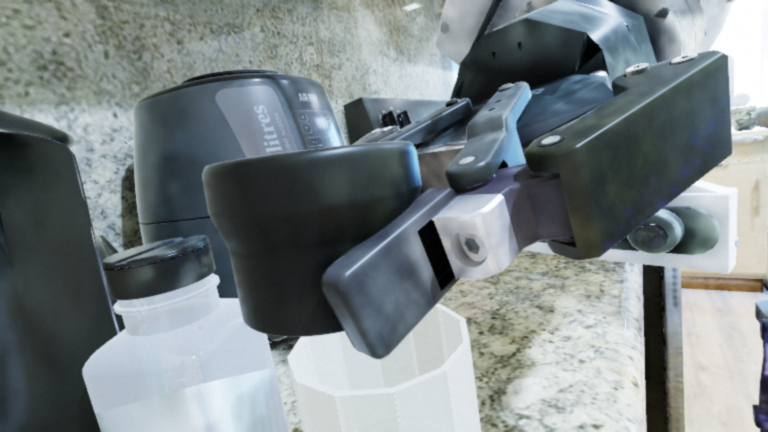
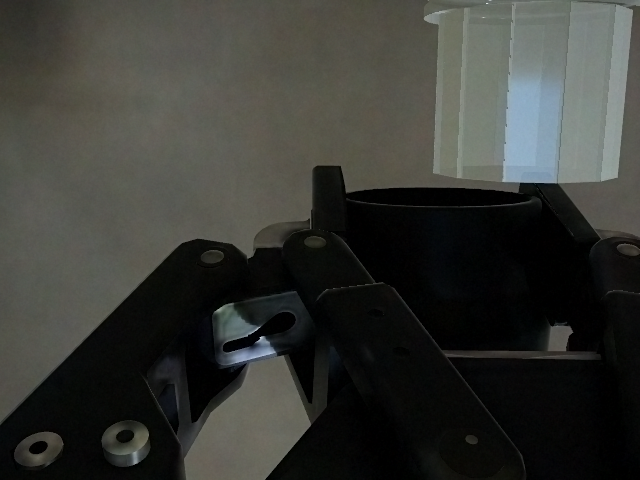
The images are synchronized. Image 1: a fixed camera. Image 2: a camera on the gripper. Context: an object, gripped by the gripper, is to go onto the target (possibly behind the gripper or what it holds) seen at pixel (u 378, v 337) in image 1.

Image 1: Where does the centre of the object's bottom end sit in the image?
[333, 296]
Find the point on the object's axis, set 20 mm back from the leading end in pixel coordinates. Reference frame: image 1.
[322, 224]
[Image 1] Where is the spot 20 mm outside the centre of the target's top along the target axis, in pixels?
[363, 253]
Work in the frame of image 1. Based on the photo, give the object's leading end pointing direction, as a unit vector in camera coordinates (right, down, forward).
[0.12, 0.98, 0.16]
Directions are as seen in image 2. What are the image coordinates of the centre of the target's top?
[521, 173]
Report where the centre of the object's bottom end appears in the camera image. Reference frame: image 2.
[435, 195]
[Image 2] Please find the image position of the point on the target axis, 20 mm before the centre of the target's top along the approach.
[515, 256]
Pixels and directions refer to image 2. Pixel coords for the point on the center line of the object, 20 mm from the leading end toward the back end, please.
[434, 279]
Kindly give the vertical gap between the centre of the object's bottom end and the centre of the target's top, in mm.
5.1 mm
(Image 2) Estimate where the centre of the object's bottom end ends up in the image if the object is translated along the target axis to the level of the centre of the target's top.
[436, 173]
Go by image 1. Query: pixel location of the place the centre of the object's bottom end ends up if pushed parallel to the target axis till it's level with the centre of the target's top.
[336, 313]
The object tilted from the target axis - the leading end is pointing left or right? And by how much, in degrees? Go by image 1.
Left, 2°
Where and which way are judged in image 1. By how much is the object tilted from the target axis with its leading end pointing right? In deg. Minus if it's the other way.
-2
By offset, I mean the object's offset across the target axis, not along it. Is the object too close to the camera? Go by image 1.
No.
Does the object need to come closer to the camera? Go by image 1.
Yes.
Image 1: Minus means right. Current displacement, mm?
9.0 mm
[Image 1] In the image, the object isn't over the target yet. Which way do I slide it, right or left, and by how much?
Right, 9.0 mm
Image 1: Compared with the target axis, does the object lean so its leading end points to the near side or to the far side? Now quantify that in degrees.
0°
